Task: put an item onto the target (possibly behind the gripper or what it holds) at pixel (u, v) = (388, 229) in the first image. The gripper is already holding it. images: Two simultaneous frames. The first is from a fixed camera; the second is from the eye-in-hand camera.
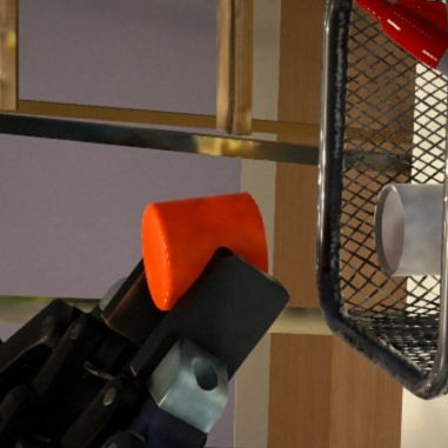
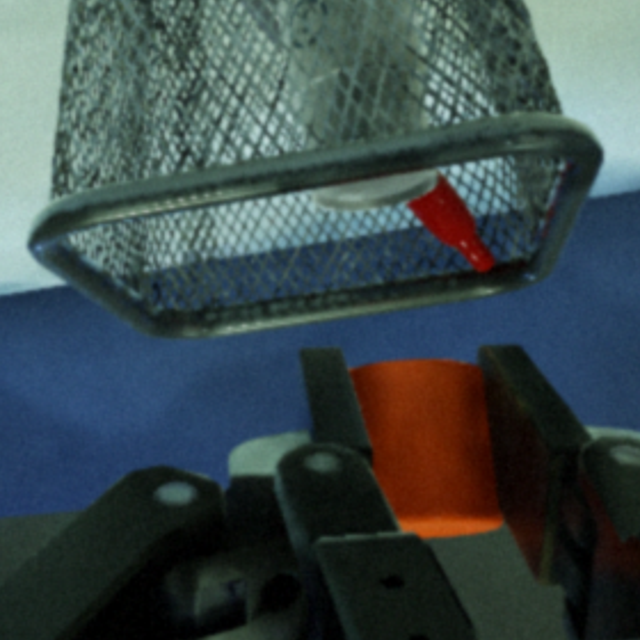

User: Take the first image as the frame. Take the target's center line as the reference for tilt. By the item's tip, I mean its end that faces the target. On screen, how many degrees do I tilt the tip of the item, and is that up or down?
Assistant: 6°, down

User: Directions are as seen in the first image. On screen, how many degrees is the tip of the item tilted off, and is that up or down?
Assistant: 6°, up

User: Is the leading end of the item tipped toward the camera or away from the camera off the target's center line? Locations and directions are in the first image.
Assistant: away

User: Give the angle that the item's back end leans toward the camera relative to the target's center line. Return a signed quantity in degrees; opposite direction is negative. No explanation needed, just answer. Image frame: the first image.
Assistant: 2

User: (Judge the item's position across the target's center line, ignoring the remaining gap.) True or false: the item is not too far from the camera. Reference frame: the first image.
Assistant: False
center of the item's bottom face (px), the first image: (251, 245)
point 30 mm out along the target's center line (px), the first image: (275, 230)
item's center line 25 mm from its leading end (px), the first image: (154, 257)
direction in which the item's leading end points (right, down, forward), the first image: [0.95, -0.10, 0.28]
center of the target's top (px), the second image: (374, 190)
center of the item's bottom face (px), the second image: (404, 379)
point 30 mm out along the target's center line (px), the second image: (399, 349)
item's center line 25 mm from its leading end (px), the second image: (419, 529)
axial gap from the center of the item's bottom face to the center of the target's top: 36.0 mm
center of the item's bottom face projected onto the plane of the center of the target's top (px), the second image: (373, 184)
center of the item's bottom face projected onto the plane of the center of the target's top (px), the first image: (387, 244)

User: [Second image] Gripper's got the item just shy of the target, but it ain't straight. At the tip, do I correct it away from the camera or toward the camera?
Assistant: Toward
